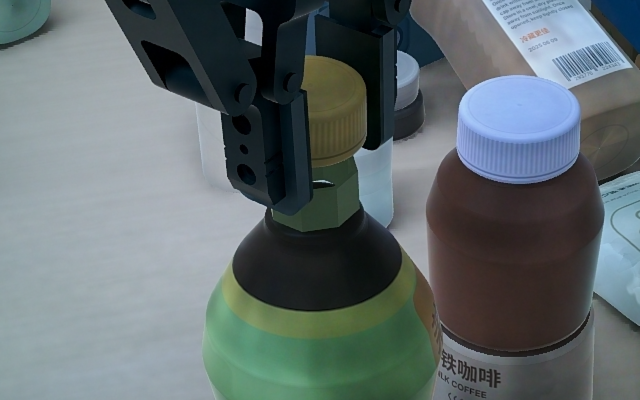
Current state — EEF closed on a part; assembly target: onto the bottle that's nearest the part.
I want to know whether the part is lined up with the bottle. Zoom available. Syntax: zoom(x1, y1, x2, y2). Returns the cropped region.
zoom(180, 20, 380, 220)
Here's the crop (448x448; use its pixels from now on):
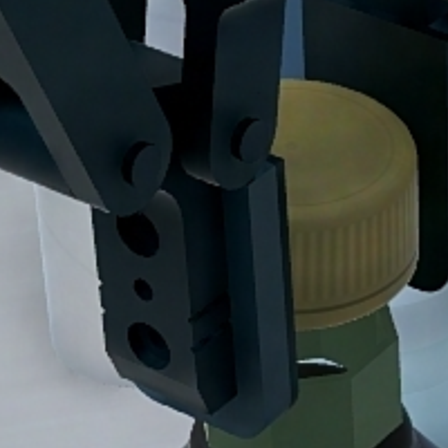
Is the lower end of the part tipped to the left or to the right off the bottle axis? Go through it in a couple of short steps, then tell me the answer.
Lower end at (288, 255)
10 mm back along its center line: (290, 189)
If it were straight, that would be at (284, 186)
The difference has a component of 5.4 px to the right
At about 8.27 px/mm, that's 5.4 / 8.27 = 0.7 mm
Its back end leans asin(0.7 / 10) = 4° that way, so its lower end points to the left
Final answer: Left
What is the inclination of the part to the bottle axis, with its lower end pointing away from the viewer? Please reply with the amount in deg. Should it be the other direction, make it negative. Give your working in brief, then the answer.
If it were straight, the part would be seen about 56° from end-on
It's seen about 53° from end-on
Its back end leans 56 - 53 = 3° toward the viewer, so its lower end points away from the viewer
Final answer: 3
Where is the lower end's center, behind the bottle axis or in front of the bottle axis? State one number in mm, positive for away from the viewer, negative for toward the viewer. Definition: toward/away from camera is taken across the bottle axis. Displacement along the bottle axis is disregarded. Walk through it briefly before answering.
Lower end at (288, 255), bottle at (295, 327)
Gap along the axis ≈ 10.7 mm
Pushed straight on, it lands at (293, 327)
Its miss has a component of 0.9 px away from the viewer
Scale that way ≈ 4.6 px/mm
Offset = 0.9 / 4.6 = 0.2 mm
Final answer: 0.2
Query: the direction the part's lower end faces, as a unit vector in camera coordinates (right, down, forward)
[-0.02, 0.77, 0.63]
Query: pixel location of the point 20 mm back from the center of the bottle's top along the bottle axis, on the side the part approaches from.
(287, 192)
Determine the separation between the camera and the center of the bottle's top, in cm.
43.4 cm
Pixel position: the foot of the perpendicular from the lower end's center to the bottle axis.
(291, 256)
